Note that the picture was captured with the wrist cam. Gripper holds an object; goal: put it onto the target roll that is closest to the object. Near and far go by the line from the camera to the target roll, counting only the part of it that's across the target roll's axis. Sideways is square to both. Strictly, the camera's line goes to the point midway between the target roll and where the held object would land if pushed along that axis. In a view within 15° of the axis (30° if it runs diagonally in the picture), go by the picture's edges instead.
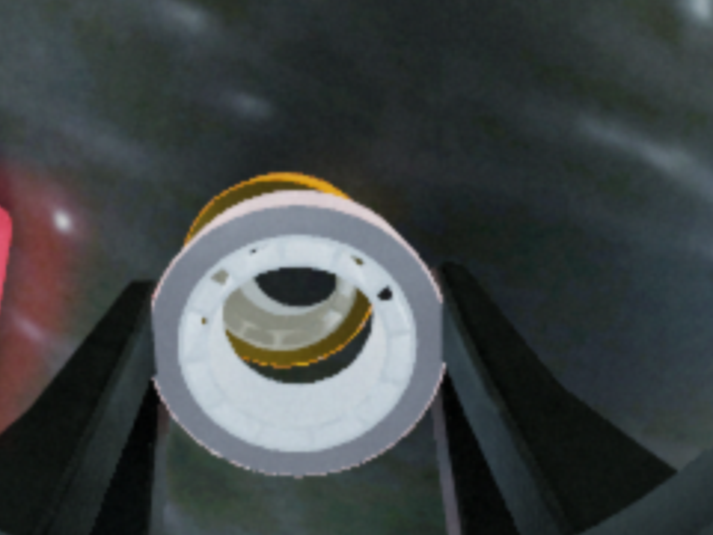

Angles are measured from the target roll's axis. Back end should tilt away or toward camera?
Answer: away
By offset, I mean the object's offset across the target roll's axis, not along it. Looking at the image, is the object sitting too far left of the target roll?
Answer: No
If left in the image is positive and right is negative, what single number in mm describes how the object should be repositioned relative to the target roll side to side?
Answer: +7.6 mm
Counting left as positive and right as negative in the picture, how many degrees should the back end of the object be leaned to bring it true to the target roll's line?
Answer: 7°
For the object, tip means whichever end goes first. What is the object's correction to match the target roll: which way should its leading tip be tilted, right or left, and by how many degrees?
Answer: Right, 7 degrees
